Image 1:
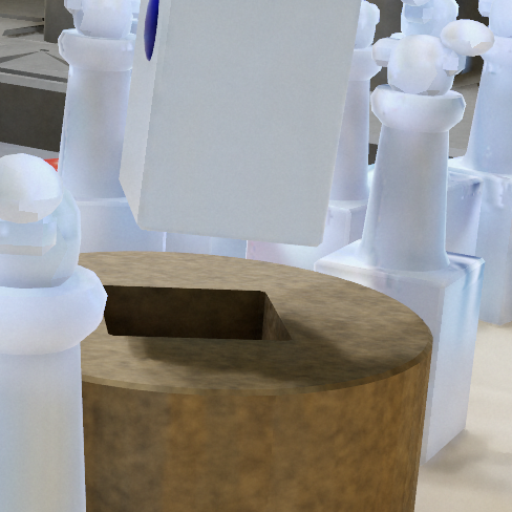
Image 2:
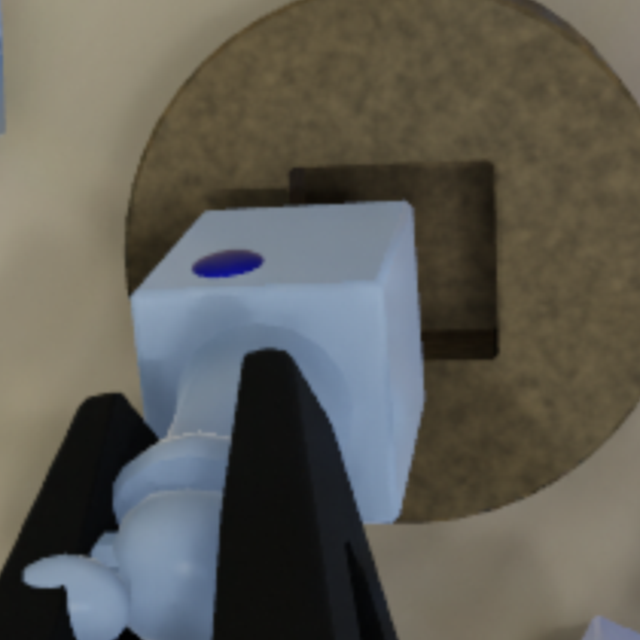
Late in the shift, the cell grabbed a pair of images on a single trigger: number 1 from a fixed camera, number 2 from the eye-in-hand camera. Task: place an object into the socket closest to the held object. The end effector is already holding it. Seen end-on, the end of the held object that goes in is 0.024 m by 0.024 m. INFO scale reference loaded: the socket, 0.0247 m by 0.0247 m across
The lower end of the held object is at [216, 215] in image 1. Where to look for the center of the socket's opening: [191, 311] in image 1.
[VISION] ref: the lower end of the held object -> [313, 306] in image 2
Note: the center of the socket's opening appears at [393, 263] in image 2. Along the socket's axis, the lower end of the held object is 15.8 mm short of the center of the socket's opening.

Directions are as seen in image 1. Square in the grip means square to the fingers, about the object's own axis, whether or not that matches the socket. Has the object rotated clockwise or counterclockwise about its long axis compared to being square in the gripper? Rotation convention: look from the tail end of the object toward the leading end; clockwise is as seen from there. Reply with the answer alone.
clockwise
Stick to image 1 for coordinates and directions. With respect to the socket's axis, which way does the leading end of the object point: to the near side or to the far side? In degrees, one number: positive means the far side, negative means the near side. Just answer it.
+1
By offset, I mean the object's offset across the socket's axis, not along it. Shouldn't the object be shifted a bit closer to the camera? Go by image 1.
No
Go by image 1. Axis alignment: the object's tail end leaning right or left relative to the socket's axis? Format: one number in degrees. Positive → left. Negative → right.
-4
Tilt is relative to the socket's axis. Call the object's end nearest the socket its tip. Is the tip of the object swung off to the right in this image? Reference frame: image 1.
No.
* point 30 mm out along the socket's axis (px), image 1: [205, 97]
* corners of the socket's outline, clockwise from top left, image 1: [96, 284], [264, 290], [293, 340], [108, 335]
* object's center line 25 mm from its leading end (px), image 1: [243, 26]
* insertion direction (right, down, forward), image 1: [-0.09, 0.94, 0.32]
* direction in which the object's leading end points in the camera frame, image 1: [-0.16, 0.93, 0.33]
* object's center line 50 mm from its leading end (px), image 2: [229, 480]
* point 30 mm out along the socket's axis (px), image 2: [373, 322]
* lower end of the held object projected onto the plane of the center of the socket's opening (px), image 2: [327, 277]
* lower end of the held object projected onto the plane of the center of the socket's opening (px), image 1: [209, 329]
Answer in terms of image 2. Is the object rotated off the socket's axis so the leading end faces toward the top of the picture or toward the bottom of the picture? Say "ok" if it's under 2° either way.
up
